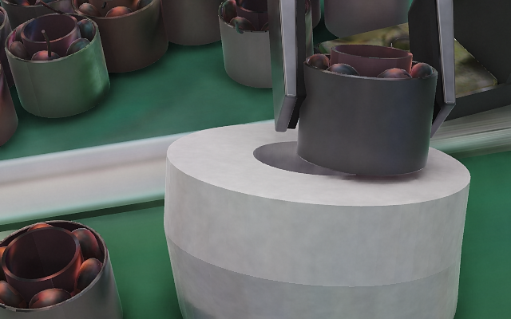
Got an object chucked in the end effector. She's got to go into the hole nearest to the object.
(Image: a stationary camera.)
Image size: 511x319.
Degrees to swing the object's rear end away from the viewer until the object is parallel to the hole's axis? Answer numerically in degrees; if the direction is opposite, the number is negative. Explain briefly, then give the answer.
If it were straight, the object would be seen about 76° from end-on
It's seen about 75° from end-on
Its rear end leans 76 - 75 = 1° toward the viewer, so its leading end points away from the viewer
Answer: 1
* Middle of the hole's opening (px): (317, 157)
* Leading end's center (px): (361, 156)
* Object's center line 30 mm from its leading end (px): (369, 71)
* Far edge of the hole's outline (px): (320, 142)
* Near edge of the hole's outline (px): (314, 174)
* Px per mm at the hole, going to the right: 2.8
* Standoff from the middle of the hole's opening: 2.7 mm
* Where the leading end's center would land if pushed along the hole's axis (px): (360, 164)
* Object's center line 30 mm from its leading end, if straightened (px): (369, 71)
